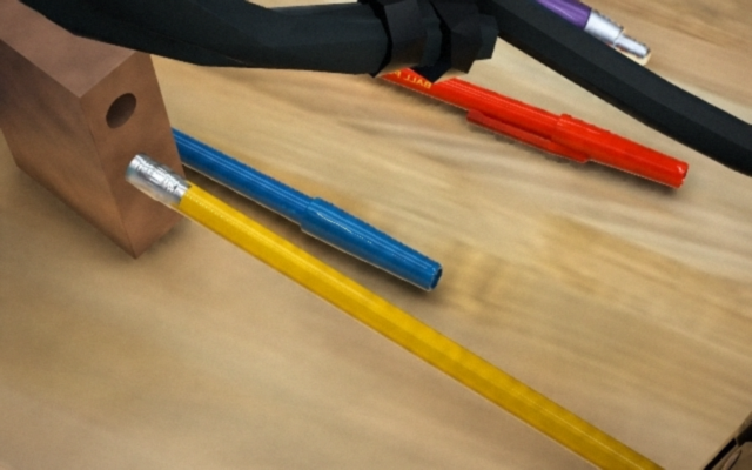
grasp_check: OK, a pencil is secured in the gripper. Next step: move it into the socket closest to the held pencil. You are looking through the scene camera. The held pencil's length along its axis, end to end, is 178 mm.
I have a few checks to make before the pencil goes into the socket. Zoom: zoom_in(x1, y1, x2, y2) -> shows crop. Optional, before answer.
zoom_in(20, 50, 240, 270)
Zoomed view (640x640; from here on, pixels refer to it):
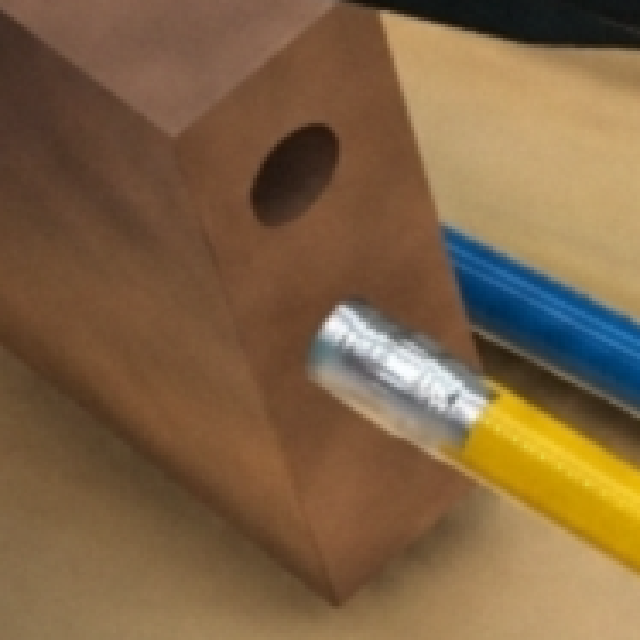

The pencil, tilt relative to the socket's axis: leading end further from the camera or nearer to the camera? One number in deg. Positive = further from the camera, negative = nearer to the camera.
-11

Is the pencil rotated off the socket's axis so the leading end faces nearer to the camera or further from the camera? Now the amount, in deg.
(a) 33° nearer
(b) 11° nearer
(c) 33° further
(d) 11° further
b

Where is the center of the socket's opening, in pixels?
[294, 175]

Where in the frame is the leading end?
[336, 339]

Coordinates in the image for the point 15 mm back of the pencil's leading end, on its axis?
[488, 431]

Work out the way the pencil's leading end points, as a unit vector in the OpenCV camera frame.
[-0.83, -0.50, 0.25]

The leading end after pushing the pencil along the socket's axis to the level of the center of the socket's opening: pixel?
[237, 264]
